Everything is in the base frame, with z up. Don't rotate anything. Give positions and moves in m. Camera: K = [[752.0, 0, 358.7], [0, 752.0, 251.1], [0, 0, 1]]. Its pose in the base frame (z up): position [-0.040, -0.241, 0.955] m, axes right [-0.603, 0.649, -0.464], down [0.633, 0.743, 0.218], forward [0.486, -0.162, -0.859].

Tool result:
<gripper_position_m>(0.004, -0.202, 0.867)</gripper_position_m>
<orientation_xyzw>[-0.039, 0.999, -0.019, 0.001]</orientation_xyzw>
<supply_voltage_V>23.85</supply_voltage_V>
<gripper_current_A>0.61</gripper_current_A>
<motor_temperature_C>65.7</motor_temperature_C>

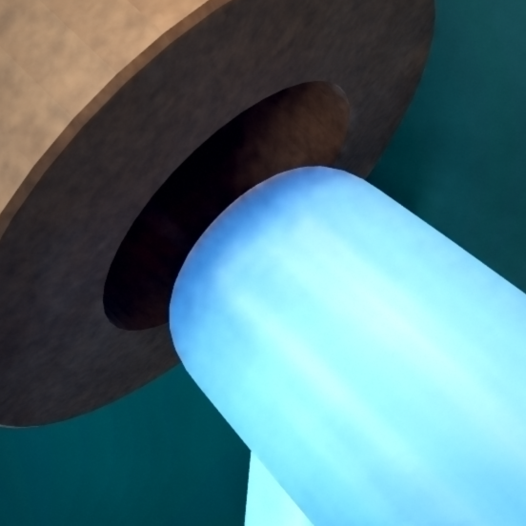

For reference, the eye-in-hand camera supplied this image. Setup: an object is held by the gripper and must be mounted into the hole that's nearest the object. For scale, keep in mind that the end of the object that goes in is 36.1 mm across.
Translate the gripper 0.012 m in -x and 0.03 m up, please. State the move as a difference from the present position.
(-0.012, 0.000, 0.030)
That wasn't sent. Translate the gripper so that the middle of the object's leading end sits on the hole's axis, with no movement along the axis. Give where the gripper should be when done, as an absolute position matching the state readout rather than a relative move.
(0.004, -0.202, 0.863)
